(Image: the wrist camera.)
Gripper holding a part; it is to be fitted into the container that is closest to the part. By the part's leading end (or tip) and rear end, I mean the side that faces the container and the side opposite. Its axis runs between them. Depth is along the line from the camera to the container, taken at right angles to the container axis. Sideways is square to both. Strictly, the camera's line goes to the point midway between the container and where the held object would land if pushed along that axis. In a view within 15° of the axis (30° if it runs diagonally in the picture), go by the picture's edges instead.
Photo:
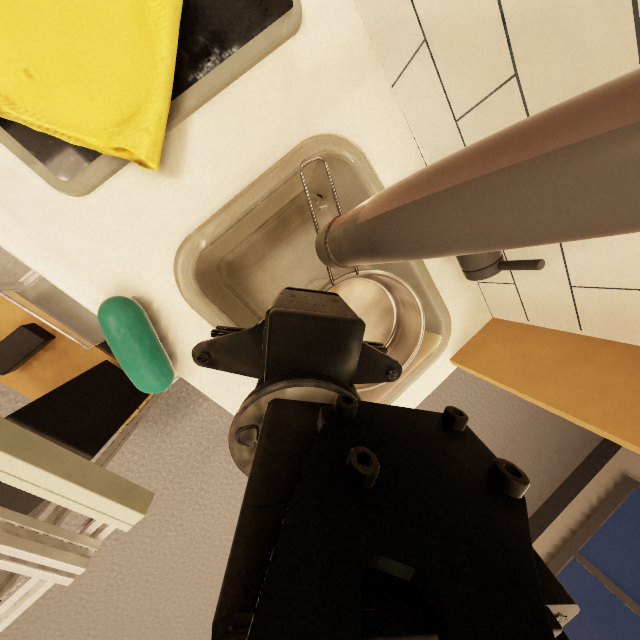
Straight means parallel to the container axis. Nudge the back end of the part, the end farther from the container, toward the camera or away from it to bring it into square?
Away from it

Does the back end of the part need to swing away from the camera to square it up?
Yes

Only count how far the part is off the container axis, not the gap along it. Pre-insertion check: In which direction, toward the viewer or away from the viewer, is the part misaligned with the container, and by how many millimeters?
Away from the viewer, 4.8 mm

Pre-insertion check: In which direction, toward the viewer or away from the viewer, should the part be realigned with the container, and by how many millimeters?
Toward the viewer, 4.8 mm

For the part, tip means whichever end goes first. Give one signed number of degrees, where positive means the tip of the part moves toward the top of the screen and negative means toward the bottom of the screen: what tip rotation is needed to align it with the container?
-8

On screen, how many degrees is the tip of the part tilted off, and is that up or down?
8°, up

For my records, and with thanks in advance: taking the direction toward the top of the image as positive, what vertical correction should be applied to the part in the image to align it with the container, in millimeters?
+8.6 mm
